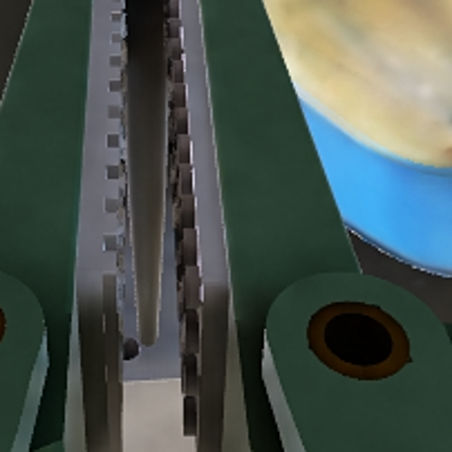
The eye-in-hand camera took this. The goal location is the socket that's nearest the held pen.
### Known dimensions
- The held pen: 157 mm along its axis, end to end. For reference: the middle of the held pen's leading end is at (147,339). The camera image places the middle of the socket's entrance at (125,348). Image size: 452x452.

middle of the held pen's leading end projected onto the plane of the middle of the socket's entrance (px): (147,358)
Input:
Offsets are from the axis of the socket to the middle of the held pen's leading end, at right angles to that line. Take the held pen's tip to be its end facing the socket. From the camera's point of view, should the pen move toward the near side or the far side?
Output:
Toward the far side.
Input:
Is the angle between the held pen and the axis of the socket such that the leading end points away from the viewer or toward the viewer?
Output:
away
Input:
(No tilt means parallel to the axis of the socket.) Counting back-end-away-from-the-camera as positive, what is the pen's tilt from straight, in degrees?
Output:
-10 degrees
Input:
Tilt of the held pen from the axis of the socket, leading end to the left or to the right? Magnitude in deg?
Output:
1° right
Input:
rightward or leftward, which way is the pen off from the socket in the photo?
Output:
rightward
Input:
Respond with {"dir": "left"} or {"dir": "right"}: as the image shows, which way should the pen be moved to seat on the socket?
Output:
{"dir": "left"}
